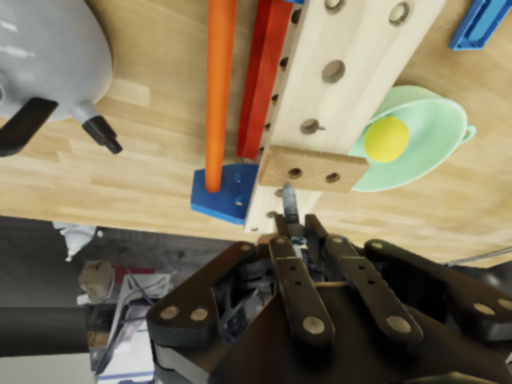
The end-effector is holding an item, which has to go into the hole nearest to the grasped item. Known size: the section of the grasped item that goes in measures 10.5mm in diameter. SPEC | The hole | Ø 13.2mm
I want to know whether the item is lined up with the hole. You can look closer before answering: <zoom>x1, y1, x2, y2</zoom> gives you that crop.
<zoom>230, 140, 330, 240</zoom>
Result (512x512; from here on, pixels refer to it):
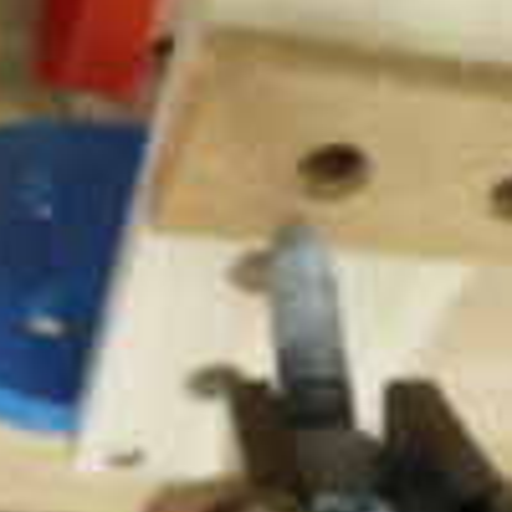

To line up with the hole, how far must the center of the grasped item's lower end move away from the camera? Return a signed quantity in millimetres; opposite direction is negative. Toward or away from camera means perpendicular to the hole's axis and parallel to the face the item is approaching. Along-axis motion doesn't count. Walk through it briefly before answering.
Leading end at (294, 232), hole at (331, 173)
Gap along the axis ≈ 7.6 mm
Pushed straight in, it lands at (287, 197)
Its miss has a component of 13.9 px away from the camera
Scale that way ≈ 3.86 px/mm
Offset = 13.9 / 3.86 = 3.6 mm
Answer: -3.6
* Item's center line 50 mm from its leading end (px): (330, 508)
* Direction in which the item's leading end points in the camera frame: [-0.01, -0.79, 0.62]
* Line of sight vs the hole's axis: 49°
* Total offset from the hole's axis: 8.7 mm
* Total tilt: 3°
